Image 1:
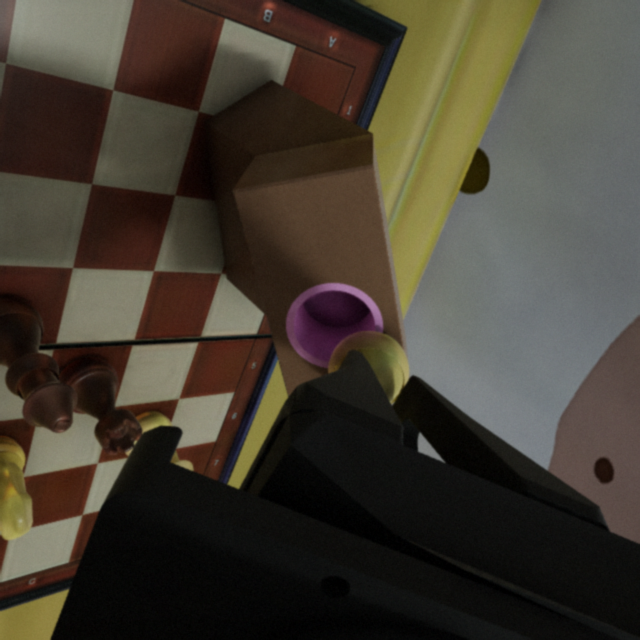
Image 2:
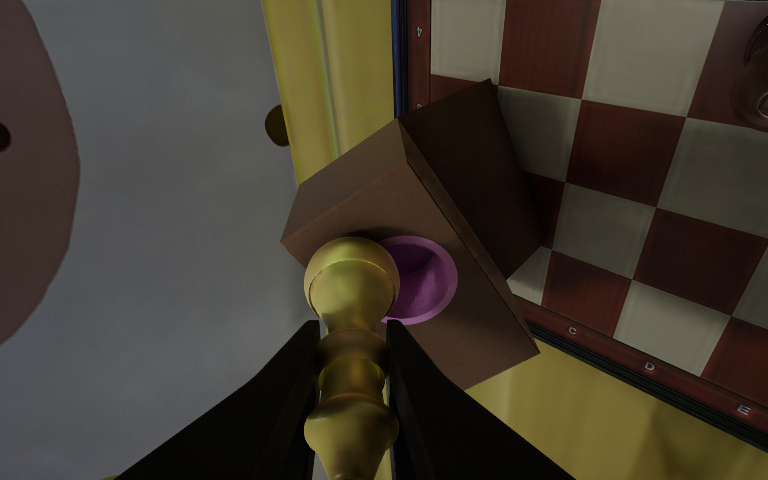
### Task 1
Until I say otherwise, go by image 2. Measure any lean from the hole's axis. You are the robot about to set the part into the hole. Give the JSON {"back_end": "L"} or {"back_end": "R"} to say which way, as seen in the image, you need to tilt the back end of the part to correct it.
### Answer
{"back_end": "L"}
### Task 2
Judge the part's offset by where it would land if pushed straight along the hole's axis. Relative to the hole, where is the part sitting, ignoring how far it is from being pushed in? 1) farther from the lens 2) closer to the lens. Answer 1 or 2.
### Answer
2
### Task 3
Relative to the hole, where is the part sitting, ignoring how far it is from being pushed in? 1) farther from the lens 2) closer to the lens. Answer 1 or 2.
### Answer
2
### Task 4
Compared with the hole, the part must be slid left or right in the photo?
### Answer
Right
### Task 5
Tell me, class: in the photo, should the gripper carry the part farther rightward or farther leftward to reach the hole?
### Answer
It should carry it farther rightward.
